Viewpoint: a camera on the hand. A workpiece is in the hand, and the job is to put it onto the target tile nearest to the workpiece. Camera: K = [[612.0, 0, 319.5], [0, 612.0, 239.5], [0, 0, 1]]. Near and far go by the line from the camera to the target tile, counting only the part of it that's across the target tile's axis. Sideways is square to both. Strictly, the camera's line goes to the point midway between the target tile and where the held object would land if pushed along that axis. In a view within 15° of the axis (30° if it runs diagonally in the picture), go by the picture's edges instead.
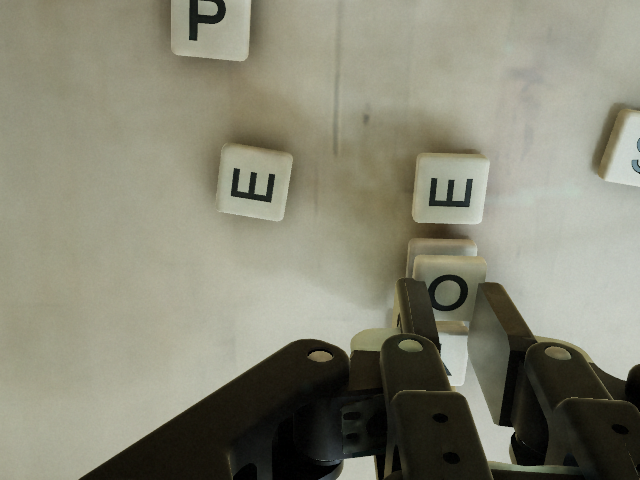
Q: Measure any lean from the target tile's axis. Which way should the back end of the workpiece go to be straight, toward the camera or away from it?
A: Toward the camera, by 5°.

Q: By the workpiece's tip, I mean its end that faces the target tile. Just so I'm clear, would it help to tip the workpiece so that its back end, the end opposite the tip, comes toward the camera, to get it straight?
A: Yes
